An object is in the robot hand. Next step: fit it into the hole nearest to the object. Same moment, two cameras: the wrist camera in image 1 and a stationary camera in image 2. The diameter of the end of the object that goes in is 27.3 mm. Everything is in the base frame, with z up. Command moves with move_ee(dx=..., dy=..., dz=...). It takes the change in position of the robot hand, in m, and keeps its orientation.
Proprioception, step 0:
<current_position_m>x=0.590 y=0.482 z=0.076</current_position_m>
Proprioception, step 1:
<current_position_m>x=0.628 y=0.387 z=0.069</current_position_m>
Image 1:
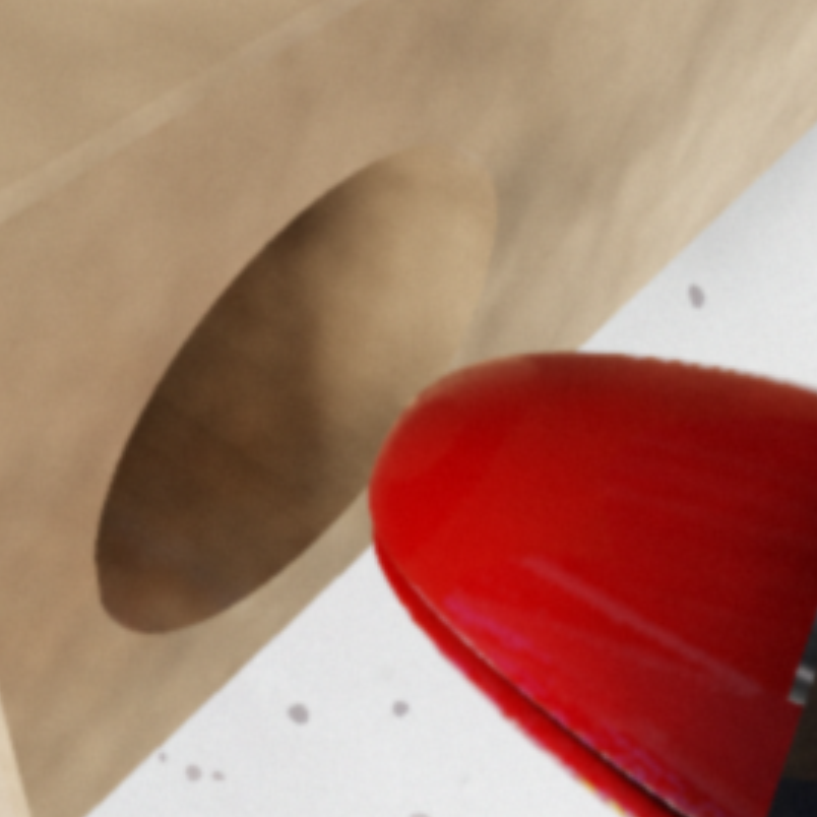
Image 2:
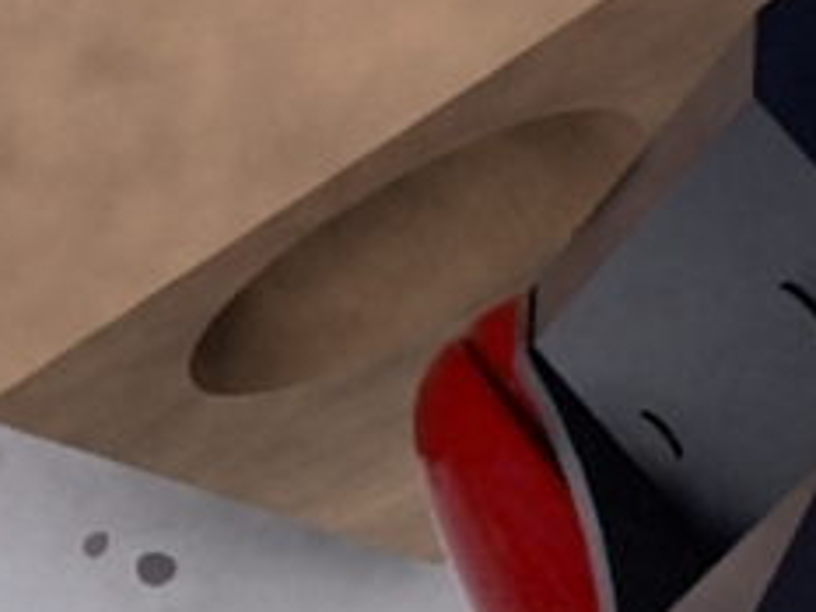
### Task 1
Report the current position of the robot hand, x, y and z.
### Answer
x=0.628 y=0.387 z=0.069

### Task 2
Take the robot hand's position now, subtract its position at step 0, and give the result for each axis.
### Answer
x=0.038 y=-0.095 z=-0.007

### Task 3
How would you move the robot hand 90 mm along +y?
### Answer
move_ee(dx=0.000, dy=0.090, dz=0.000)
